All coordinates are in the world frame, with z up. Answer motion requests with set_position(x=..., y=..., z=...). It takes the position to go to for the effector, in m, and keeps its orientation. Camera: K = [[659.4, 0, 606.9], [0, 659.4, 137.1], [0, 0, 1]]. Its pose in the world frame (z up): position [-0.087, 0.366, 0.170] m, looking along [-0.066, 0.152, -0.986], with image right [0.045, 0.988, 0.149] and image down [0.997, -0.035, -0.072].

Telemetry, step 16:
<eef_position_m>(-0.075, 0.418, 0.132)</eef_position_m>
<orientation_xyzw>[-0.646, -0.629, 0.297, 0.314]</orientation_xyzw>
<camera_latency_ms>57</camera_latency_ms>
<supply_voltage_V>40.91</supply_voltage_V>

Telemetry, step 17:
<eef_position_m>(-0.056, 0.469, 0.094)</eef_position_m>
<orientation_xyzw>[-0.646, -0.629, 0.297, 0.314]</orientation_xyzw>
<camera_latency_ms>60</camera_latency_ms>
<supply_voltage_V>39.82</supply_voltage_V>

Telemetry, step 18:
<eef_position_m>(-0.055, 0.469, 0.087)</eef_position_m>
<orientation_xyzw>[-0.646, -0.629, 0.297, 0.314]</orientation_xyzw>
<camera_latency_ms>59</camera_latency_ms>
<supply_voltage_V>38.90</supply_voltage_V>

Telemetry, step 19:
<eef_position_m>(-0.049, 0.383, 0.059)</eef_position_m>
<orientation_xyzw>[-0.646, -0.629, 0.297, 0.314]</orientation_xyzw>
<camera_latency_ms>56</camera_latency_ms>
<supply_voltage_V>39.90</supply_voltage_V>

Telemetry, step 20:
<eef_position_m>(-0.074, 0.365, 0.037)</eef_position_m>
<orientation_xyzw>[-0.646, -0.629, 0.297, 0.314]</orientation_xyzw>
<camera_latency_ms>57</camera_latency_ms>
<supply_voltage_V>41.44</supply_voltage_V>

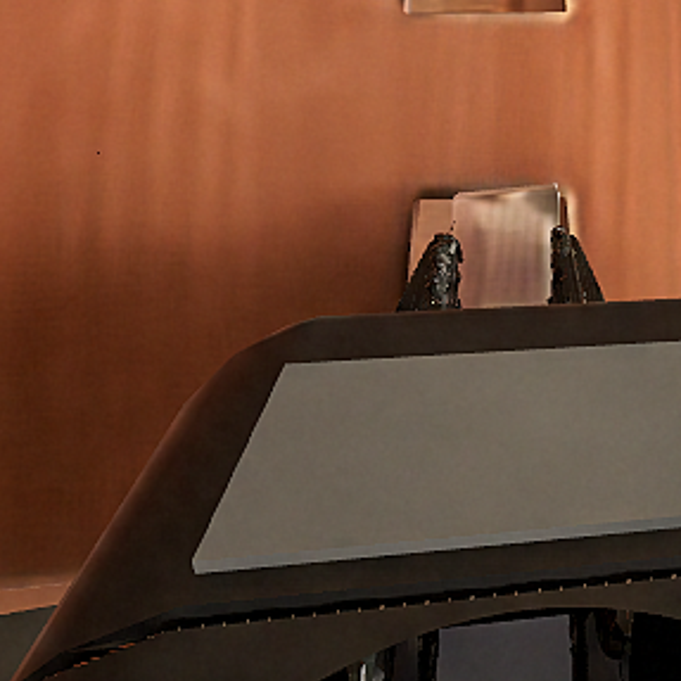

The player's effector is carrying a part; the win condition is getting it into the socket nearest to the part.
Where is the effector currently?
(-0.074, 0.365, 0.037)
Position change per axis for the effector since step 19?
(-0.025, -0.018, -0.022)
